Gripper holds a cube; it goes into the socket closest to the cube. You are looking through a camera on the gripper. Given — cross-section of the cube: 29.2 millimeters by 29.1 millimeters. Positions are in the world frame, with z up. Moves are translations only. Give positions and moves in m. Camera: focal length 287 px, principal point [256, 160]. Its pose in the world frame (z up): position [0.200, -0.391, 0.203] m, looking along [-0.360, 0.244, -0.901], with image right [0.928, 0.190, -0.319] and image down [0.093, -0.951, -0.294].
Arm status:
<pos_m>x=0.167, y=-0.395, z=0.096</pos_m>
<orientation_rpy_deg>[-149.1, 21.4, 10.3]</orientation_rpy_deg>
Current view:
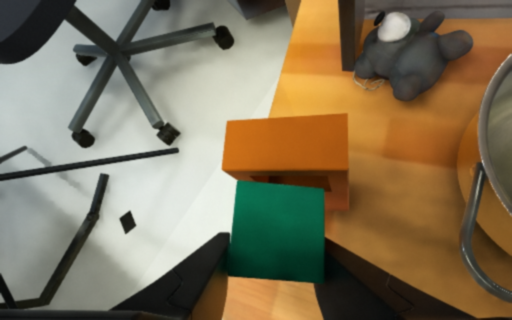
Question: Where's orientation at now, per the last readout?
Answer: [-149.1, 21.4, 10.3]
